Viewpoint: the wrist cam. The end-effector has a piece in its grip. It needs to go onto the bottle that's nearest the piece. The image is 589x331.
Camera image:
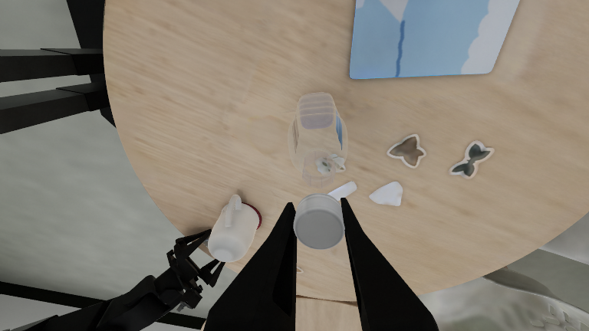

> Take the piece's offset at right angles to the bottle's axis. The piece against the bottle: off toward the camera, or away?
away
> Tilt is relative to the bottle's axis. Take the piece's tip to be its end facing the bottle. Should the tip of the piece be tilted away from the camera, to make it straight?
No
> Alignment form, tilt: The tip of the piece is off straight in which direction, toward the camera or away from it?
The tip is off straight by 8° away from the camera.
